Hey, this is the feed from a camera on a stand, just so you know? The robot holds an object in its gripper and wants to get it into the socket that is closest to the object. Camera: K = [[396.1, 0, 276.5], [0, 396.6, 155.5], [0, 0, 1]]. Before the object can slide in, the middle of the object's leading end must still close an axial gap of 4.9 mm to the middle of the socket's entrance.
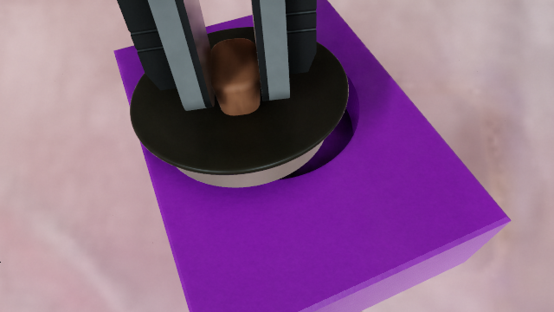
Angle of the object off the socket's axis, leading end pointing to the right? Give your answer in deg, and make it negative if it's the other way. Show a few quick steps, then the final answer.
Leading end at (245, 121)
20 mm back along its center line: (235, 67)
If it were straight, that would be at (240, 72)
The difference has a component of 5.1 px to the left
At about 3.82 px/mm, that's 5.1 / 3.82 = 1.3 mm
Its back end leans asin(1.3 / 20) = 4° that way, so its leading end points to the right
Answer: 4

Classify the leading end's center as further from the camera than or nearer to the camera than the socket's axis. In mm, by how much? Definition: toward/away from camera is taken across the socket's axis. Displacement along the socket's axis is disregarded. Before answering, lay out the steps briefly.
Leading end at (245, 121), socket at (267, 101)
Gap along the axis ≈ 4.9 mm
Pushed straight in, it lands at (246, 131)
Its miss has a component of 28.9 px nearer to the camera
Scale that way ≈ 2.38 px/mm
Offset = 28.9 / 2.38 = 12.1 mm
Answer: Nearer, 12.1 mm

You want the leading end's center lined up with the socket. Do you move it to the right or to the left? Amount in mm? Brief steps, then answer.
Leading end at (245, 121), socket at (267, 101)
Gap along the axis ≈ 4.9 mm
Pushed straight in, it lands at (246, 131)
Its miss has a component of 22.7 px to the left
Scale that way ≈ 3.11 px/mm
Offset = 22.7 / 3.11 = 7.3 mm
Answer: Right, 7.3 mm

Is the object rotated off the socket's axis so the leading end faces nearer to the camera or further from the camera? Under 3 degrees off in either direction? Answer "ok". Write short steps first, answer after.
If it were straight, the object would be seen about 40° from end-on
It's seen about 46° from end-on
Its back end leans 46 - 40 = 6° further from the camera, so its leading end points nearer to the camera
Answer: Nearer
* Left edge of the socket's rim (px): (174, 106)
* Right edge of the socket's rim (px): (358, 96)
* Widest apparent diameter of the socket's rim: 186 px
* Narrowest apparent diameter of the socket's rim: 138 px
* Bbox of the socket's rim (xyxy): [174, 41, 359, 180]
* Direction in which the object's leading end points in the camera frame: [0.07, 0.65, 0.76]
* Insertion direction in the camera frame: [0.00, 0.57, 0.82]
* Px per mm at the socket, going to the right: 3.0
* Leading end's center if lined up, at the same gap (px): (266, 91)
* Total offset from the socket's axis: 14.2 mm
